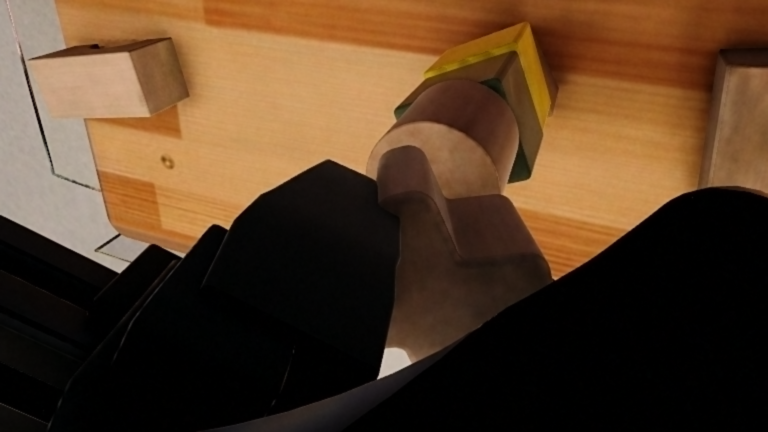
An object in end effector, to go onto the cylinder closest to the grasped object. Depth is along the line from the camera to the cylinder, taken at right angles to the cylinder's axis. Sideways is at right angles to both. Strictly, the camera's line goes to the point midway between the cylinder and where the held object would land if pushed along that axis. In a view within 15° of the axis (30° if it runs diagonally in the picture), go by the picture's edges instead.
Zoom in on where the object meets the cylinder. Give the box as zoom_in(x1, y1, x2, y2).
zoom_in(280, 20, 610, 350)
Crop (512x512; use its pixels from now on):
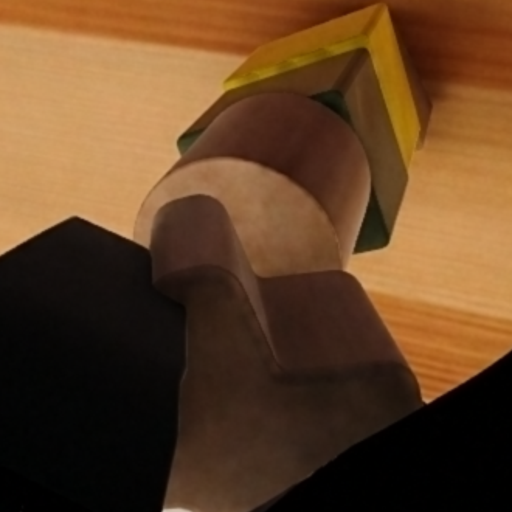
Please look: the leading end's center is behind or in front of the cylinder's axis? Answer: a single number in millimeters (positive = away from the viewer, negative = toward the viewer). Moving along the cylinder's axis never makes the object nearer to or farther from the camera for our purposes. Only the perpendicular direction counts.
-3.0
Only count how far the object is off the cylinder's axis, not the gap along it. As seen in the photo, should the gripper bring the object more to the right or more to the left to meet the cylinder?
It should bring it more to the left.
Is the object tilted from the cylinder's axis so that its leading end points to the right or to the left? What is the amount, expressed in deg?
left, 13°
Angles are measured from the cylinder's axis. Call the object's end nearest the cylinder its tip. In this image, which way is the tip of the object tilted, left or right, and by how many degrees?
Left, 13 degrees
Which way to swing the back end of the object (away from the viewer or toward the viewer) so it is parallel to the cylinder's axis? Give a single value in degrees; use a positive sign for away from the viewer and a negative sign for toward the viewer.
17
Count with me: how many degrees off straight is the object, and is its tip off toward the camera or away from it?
17 degrees, away from the camera.
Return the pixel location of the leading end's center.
(220, 333)
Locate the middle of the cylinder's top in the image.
(232, 262)
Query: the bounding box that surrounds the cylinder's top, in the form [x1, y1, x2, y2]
[131, 158, 342, 355]
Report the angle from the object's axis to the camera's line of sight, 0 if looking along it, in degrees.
23°
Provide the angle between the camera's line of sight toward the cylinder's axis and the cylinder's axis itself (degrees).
31°
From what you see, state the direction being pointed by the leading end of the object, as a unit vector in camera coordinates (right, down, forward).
[0.02, -0.36, 0.93]
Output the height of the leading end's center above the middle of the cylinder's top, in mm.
19.4 mm
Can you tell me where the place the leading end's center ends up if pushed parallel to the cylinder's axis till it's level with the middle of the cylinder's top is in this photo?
(263, 257)
